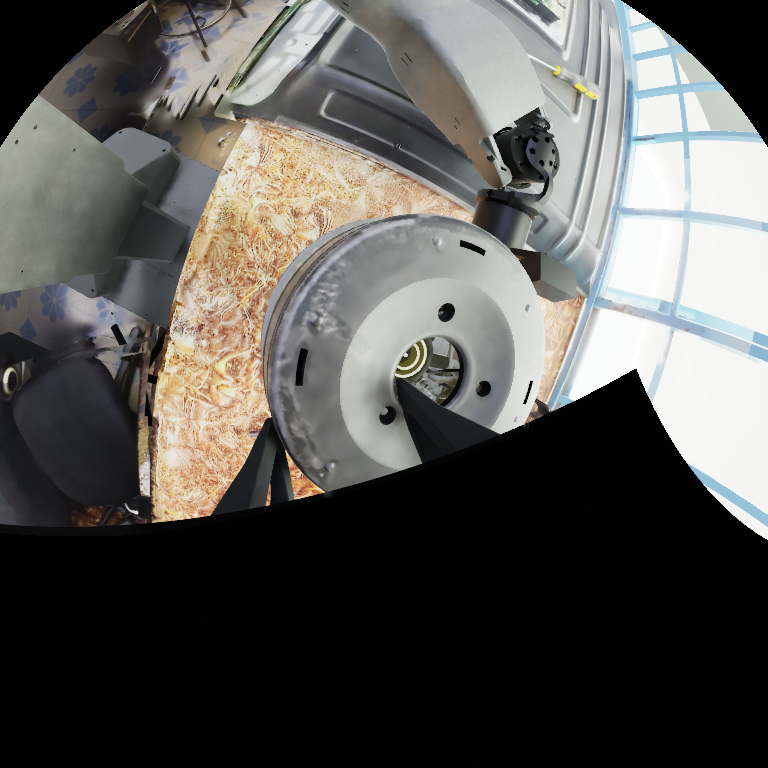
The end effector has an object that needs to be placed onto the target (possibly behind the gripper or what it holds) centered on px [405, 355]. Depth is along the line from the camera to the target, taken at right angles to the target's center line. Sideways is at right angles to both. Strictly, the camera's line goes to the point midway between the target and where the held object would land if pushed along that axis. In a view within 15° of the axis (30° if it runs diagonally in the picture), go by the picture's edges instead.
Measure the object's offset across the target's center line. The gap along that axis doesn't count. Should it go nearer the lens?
Yes
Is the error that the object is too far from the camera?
Yes
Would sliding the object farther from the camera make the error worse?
Yes
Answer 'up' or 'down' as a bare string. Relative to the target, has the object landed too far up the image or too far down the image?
down
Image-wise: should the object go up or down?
Up
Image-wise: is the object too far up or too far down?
Too far down
